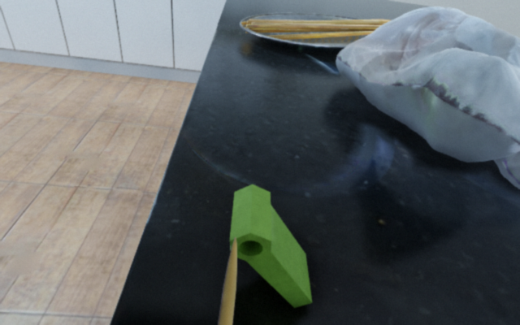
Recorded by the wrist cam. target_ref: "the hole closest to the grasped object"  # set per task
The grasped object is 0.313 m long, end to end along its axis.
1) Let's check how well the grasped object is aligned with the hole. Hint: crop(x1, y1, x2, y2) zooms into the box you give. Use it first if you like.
crop(180, 210, 280, 310)
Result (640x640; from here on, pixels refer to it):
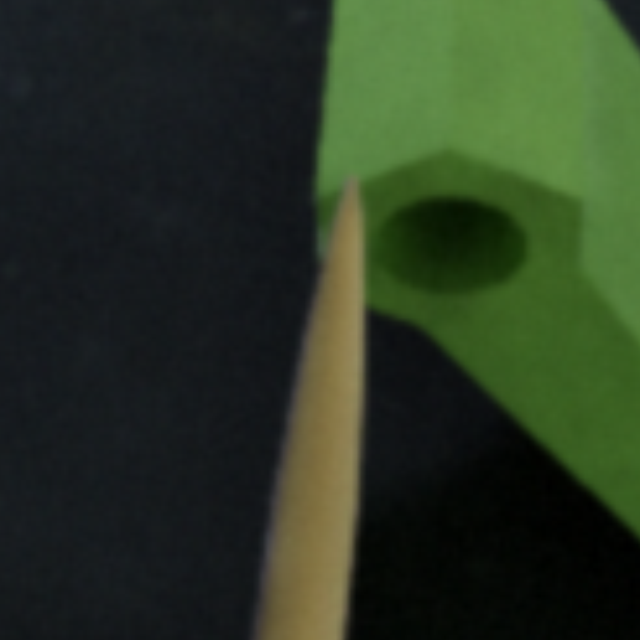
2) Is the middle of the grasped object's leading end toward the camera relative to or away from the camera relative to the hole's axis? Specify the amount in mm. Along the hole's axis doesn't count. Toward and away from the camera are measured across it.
toward, 7.8 mm
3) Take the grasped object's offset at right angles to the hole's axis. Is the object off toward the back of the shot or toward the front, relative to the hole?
Toward the front
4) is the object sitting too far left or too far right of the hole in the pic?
too far left
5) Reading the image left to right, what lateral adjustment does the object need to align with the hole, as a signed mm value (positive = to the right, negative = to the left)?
+6.2 mm
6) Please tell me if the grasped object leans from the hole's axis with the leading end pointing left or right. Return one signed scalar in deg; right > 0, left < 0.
+0.4
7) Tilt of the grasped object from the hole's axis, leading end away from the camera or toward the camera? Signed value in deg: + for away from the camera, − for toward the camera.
+6.1
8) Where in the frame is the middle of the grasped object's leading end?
[352, 179]
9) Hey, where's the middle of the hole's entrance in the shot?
[451, 246]
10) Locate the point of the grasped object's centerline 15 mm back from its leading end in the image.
[331, 384]
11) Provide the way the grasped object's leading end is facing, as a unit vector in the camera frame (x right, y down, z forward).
[0.00, -0.51, 0.86]
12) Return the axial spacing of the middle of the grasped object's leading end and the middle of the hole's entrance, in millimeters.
1.4 mm
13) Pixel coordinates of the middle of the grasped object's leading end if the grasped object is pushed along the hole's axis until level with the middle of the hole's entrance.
[354, 160]
